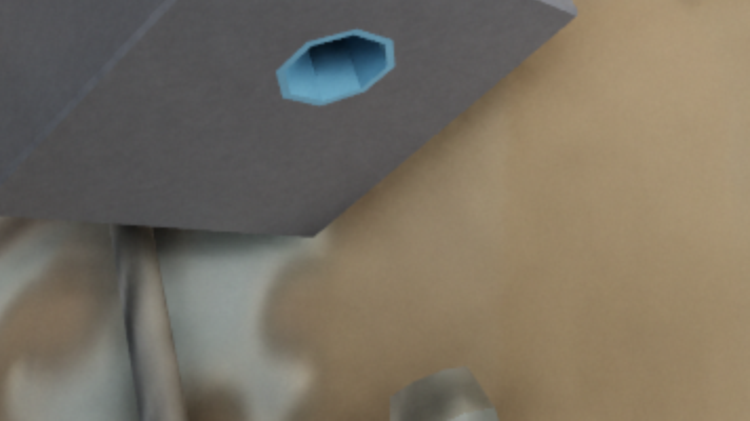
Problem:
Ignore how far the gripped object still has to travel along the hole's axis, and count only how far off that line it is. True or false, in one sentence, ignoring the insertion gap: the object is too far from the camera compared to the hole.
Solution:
True, it is too far from the camera.

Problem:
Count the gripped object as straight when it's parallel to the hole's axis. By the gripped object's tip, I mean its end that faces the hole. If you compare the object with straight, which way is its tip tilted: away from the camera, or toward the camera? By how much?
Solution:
Toward the camera, 3 degrees

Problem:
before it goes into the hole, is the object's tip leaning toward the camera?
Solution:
yes

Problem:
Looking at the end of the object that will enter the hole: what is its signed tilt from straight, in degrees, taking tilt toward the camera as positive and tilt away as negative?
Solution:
3°
